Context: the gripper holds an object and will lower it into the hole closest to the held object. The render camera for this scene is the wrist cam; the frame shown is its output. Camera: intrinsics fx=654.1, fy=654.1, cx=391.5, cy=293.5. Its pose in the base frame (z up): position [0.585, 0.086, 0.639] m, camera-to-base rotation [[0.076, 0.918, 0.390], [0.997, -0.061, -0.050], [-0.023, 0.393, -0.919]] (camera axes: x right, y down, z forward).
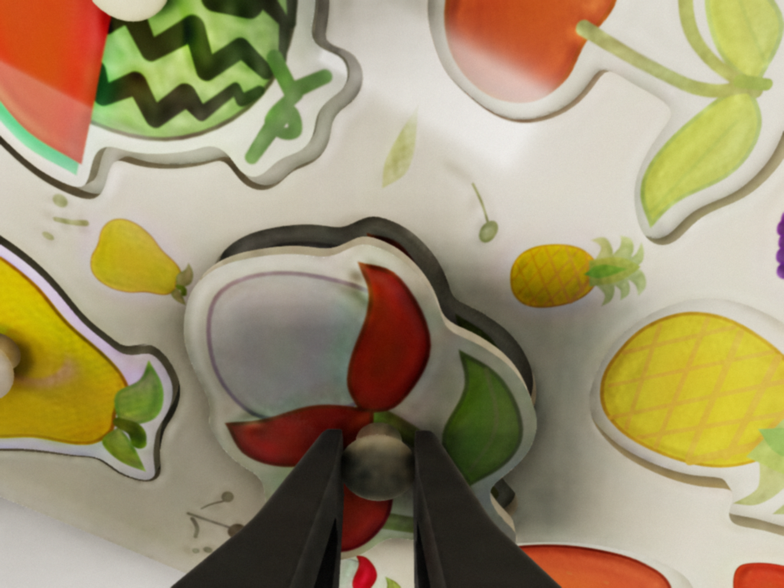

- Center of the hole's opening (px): (379, 389)
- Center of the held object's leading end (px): (373, 412)
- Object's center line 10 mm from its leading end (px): (371, 447)
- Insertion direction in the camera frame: [0.02, -0.39, 0.92]
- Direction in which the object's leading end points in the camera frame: [0.00, -0.41, 0.91]
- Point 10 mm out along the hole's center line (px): (377, 419)
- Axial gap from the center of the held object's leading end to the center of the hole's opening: 8.5 mm
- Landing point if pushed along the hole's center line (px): (375, 388)
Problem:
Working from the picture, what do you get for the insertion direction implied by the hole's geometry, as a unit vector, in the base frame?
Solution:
[0.00, 0.00, -1.00]
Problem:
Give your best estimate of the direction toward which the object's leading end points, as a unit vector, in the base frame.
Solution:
[-0.02, -0.02, -1.00]
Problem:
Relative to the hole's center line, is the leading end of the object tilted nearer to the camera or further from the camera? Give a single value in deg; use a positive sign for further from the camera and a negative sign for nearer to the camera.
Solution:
-1
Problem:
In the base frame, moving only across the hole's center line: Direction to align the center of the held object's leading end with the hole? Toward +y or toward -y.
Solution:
+y
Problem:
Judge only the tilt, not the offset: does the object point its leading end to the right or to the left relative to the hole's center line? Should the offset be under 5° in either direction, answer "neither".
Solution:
neither
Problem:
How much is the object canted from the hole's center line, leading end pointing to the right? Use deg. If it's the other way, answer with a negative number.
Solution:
-1
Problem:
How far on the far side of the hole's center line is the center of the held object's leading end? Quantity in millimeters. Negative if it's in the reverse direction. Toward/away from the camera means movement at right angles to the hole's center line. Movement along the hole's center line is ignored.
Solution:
-0.3
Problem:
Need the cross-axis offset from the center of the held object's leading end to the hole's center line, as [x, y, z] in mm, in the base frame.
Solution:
[0.4, 0.8, 0.0]
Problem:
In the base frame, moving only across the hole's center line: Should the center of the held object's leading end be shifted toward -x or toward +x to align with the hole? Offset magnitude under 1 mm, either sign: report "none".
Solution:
none
